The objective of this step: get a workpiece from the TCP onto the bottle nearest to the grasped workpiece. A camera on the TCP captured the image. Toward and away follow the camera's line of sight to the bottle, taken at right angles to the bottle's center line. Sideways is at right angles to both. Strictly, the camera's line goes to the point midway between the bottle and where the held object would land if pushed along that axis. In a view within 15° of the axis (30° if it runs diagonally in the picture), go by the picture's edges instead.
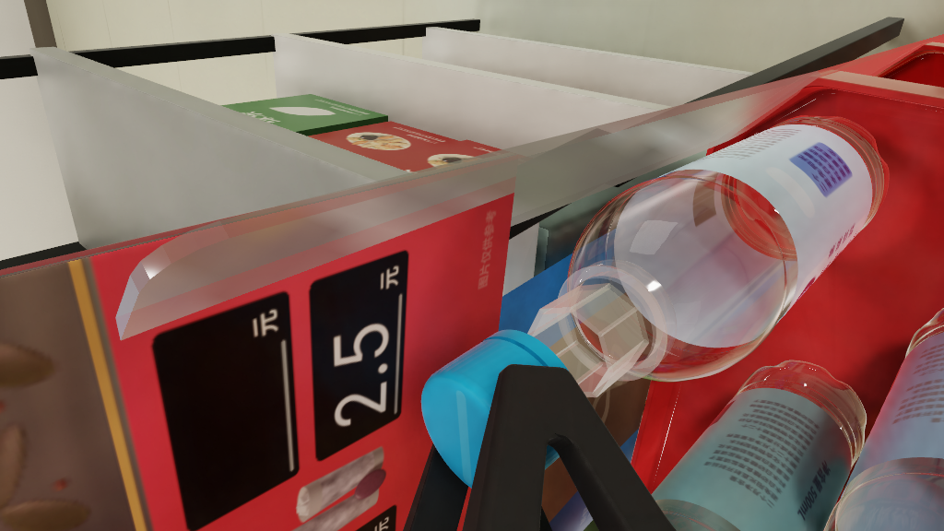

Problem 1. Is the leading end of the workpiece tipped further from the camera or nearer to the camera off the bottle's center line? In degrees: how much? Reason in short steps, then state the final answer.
If it were straight, the workpiece would be seen about 48° from end-on
It's seen about 54° from end-on
Its tail end leans 54 - 48 = 6° further from the camera, so its leading end points nearer to the camera
Answer: Nearer, 6°
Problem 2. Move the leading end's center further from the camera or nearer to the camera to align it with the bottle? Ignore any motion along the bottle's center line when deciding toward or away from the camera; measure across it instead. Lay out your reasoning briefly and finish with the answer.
Leading end at (530, 390), bottle at (567, 352)
Gap along the axis ≈ 14.5 mm
Pushed straight on, it lands at (566, 363)
Its miss has a component of 7.3 px further from the camera
Scale that way ≈ 3.04 px/mm
Offset = 7.3 / 3.04 = 2.4 mm
Answer: Nearer
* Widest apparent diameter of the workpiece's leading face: 137 px
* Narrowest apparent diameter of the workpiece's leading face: 78 px
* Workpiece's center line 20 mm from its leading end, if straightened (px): (469, 433)
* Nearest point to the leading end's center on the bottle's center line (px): (530, 378)
